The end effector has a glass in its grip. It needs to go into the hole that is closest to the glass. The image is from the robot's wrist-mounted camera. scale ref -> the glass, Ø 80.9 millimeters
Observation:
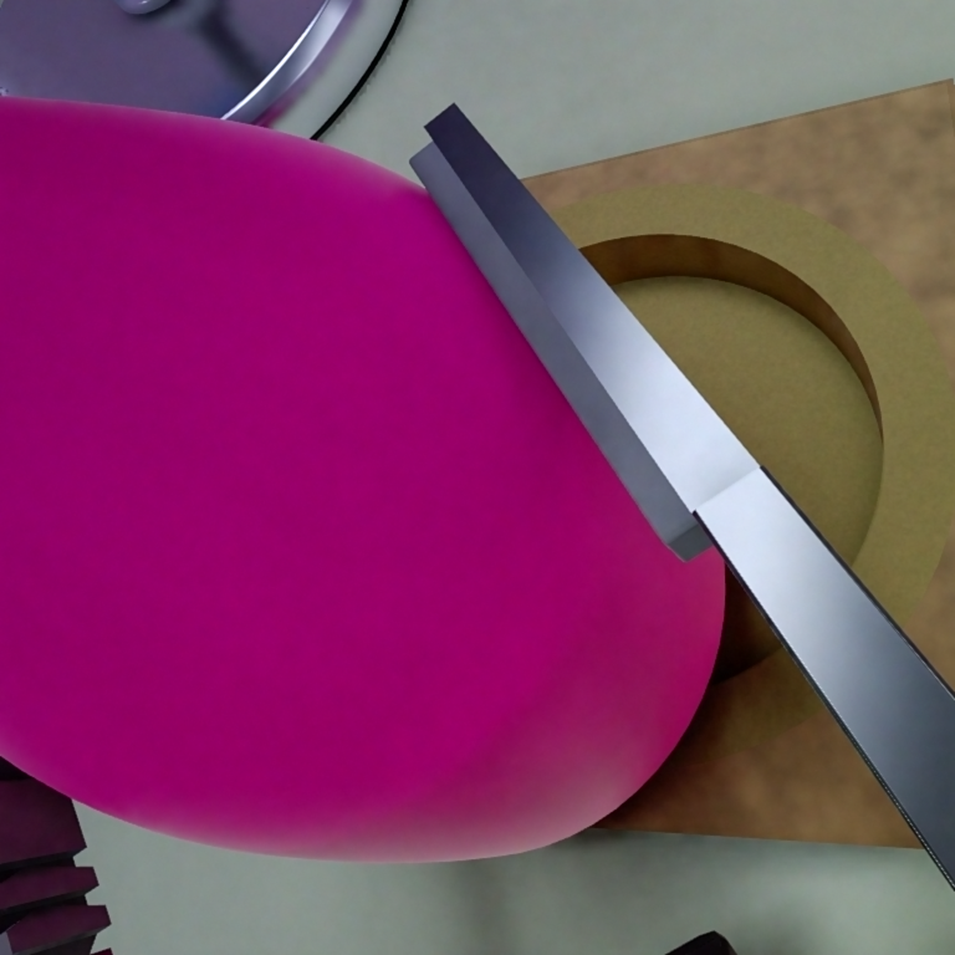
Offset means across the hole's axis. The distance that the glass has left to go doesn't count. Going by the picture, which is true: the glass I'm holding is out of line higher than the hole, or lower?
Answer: lower

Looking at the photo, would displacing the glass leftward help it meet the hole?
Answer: No
